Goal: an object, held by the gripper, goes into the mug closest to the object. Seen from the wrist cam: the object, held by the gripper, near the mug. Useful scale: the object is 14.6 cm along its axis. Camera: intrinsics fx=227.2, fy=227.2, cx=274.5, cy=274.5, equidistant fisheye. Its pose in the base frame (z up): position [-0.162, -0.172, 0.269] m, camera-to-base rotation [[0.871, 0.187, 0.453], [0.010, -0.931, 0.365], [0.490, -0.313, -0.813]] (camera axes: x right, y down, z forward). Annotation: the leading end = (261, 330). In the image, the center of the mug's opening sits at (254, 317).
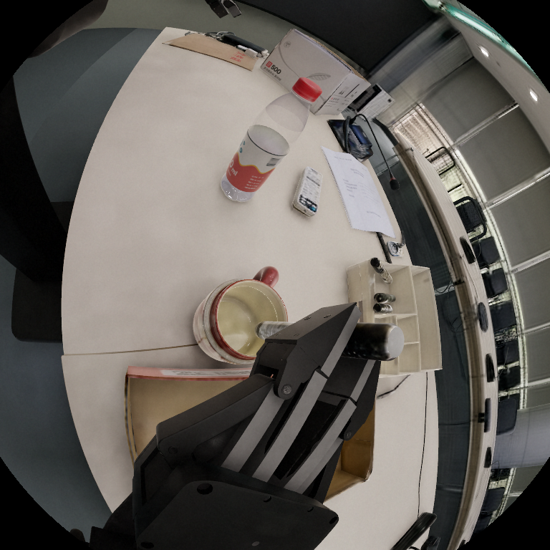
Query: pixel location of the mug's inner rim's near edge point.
(219, 327)
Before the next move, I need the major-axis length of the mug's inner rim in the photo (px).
76
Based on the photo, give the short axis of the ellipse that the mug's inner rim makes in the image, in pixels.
67
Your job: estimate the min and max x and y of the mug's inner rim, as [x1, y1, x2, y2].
[218, 281, 286, 355]
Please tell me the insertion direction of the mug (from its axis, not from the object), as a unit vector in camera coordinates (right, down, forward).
[-0.49, 0.31, 0.81]
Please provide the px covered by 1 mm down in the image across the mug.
1.0
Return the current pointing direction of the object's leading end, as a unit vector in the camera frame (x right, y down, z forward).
[-0.44, 0.17, 0.88]
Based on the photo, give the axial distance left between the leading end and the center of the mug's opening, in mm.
2.5
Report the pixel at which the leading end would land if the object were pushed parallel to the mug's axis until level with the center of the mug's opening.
(260, 330)
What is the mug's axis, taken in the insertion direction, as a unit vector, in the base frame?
[0.00, 0.00, -1.00]
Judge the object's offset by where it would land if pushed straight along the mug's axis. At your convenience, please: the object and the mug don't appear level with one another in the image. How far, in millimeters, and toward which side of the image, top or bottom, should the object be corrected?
Toward the top, 13.1 mm
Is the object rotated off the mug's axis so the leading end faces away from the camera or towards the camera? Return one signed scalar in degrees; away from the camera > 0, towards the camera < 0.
6
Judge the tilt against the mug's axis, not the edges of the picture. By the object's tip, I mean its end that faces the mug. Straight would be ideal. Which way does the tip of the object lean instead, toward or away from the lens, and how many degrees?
Away from the lens, 6°
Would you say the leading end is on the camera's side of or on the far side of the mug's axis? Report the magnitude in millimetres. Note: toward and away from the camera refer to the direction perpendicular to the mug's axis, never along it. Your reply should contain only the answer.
2.1 mm to the far side
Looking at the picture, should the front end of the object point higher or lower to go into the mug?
lower
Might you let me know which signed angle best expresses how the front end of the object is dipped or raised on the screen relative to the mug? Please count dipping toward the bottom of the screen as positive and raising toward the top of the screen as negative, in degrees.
-8°
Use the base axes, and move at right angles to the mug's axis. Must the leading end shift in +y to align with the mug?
Yes
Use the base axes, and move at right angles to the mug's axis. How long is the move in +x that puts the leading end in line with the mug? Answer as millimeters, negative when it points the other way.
-6.6
